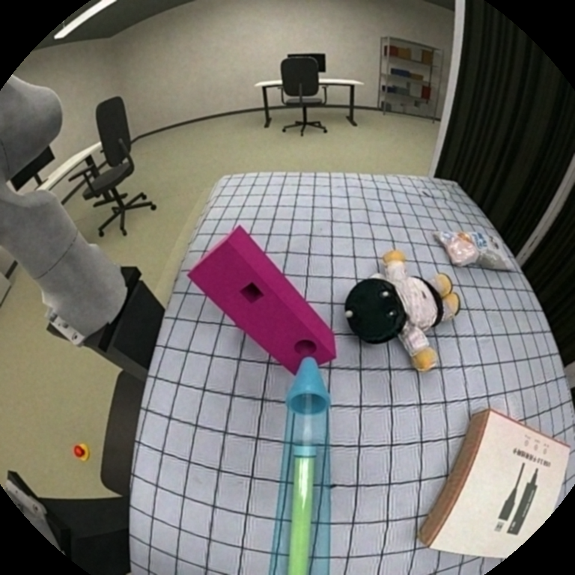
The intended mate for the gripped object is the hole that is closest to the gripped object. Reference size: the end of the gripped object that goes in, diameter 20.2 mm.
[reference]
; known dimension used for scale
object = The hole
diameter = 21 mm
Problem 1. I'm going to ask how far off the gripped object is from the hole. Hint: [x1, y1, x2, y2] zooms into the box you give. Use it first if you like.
[240, 310, 360, 430]
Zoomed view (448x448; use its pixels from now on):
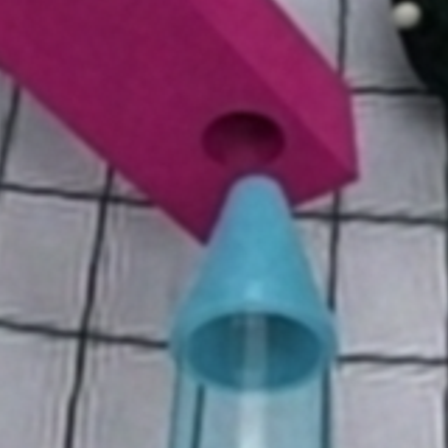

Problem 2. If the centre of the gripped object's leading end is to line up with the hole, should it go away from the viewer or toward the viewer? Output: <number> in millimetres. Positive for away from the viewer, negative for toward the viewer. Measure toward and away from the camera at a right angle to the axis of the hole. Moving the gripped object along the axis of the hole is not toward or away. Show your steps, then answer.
Leading end at [256, 191], hole at [243, 141]
Gap along the axis ≈ 19.4 mm
Pushed straight in, it lands at [257, 132]
Its miss has a component of 9.9 px toward the viewer
Scale that way ≈ 2.81 px/mm
Offset = 9.9 / 2.81 = 3.5 mm
Answer: +3.5

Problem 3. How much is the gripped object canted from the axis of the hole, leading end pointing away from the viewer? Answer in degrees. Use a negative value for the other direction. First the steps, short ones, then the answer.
If it were straight, the gripped object would be seen about 49° from end-on
It's seen about 44° from end-on
Its rear end leans 49 - 44 = 5° toward the viewer, so its leading end points away from the viewer
Answer: +5

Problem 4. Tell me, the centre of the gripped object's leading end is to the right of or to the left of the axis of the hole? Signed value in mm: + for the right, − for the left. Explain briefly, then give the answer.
Leading end at [256, 191], hole at [243, 141]
Gap along the axis ≈ 19.4 mm
Pushed straight in, it lands at [257, 132]
Its miss has a component of 13.6 px to the right
Scale that way ≈ 4.05 px/mm
Offset = 13.6 / 4.05 = 3.4 mm
Answer: +3.4
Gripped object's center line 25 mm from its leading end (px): [254, 272]
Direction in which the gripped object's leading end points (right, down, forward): [0.08, -0.44, 0.89]
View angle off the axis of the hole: 46 deg
